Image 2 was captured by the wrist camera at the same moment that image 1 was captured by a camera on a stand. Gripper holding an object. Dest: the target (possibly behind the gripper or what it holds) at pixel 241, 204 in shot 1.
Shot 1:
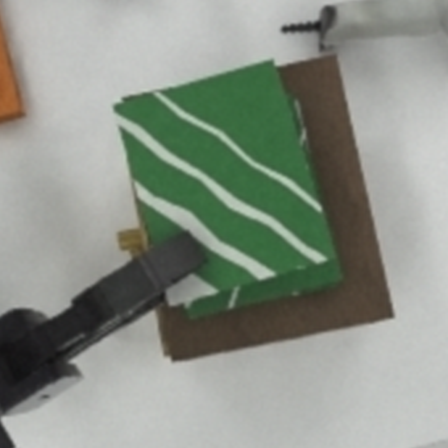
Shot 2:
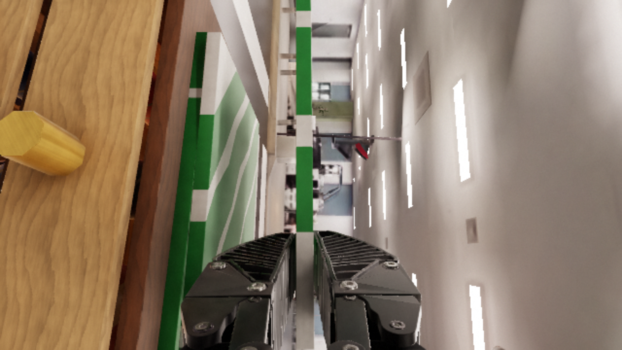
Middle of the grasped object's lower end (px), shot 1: x=222, y=182
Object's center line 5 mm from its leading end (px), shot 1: x=222, y=180
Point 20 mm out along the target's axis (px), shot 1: x=241, y=198
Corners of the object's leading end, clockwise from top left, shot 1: x=113, y=108, x=272, y=62, x=334, y=258, x=170, y=306
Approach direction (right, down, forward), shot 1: [0.02, 0.10, 1.00]
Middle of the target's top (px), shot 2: x=238, y=202
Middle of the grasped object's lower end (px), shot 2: x=299, y=181
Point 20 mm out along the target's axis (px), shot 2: x=271, y=202
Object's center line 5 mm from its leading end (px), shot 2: x=308, y=181
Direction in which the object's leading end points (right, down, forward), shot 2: [-1.00, 0.01, 0.00]
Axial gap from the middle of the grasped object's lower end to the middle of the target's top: 37.8 mm
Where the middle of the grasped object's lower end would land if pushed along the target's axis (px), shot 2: x=235, y=181
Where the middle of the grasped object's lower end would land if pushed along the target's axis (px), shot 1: x=224, y=194
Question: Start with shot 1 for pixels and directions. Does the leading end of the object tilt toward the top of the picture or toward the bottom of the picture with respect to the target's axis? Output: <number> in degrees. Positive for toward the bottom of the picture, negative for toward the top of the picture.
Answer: 1.3
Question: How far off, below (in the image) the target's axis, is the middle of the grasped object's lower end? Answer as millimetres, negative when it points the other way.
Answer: -7.5
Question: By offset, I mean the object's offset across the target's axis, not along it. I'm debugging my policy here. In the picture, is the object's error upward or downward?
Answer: Upward
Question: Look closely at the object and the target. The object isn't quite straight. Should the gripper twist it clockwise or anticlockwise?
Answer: clockwise
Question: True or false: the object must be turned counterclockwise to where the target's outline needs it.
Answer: False
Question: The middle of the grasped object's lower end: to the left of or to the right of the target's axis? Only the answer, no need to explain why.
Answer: Left
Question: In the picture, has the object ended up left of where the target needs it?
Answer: Yes
